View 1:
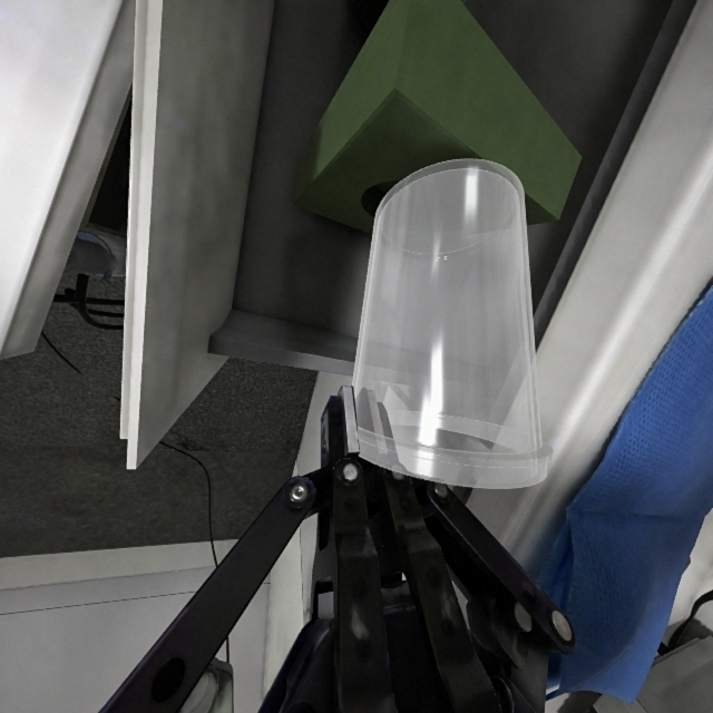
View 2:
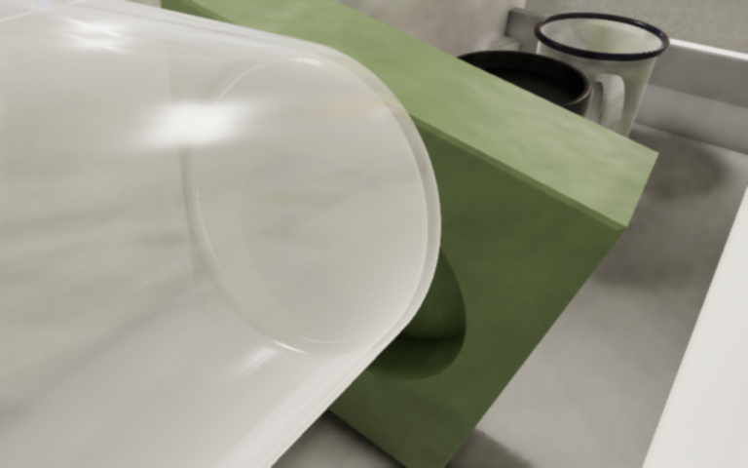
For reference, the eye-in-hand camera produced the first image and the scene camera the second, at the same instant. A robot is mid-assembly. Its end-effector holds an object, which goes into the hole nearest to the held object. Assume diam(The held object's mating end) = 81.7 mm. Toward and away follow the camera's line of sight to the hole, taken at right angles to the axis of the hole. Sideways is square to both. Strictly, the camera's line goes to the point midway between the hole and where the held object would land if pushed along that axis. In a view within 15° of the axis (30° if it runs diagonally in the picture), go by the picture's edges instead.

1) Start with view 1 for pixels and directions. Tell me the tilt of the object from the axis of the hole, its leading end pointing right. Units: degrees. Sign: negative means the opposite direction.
-10
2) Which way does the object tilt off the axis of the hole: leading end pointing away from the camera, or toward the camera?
away
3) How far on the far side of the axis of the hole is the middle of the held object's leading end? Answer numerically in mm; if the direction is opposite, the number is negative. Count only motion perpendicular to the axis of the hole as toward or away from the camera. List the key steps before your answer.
View 1: leading end at [441, 221], hole at [417, 211]
View 2: leading end at [296, 208], hole at [341, 277]
Let g be the gap along the axis, d the offset away from view 1's camera, and s the offset to the right in view 1
s ≈ 16.2 mm
In view 1 it looks 2.9 mm out along the axis: 0.94 g + 0.34 d - 0.01 s = 2.9
In view 2 it looks -20.1 mm across the axis (right is positive): 0.87 d + 0.49 s = -20.1
Solving: g = 14.9 mm, d = -32.2 mm
So: -32.2
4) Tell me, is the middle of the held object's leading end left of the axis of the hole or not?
no
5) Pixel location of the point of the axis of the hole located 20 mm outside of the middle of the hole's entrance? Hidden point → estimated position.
[411, 241]
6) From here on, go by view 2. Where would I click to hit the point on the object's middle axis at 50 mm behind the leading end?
[112, 267]
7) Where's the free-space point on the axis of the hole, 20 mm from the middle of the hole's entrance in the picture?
[300, 318]
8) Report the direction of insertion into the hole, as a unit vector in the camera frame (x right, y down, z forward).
[0.54, -0.53, 0.65]
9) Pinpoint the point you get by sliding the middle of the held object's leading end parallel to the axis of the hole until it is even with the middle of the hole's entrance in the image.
[332, 180]
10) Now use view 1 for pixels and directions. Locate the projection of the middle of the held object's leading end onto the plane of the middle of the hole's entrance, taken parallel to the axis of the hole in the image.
[448, 192]
